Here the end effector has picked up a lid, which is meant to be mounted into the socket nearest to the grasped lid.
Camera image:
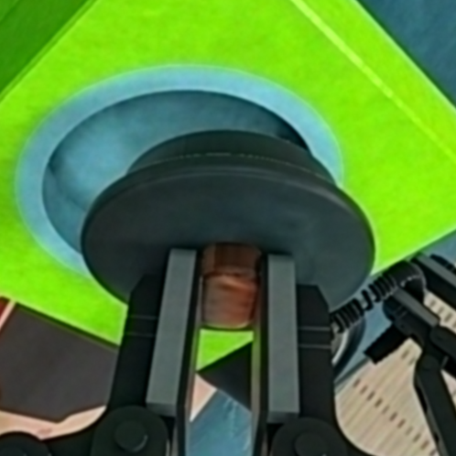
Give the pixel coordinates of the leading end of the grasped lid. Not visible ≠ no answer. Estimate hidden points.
(229, 205)

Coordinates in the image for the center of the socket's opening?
(181, 199)

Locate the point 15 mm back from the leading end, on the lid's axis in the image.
(226, 261)

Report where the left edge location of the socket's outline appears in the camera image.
(45, 213)

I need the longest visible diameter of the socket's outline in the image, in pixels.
276

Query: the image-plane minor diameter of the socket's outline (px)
190

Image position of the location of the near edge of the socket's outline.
(166, 90)

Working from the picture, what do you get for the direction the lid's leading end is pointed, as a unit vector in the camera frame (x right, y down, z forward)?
[0.06, -0.85, 0.53]

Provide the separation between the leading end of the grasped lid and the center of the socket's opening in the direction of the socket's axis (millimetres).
5

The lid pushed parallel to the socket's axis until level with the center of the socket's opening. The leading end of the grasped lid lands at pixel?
(227, 189)

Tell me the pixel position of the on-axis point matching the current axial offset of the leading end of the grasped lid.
(182, 216)

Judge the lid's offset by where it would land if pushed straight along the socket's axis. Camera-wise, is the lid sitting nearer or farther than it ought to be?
nearer

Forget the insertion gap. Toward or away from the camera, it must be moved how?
Away from the camera

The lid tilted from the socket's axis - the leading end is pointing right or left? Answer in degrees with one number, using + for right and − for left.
+8

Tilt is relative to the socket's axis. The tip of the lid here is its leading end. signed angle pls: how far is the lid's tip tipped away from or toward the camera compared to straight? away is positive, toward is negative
-4°
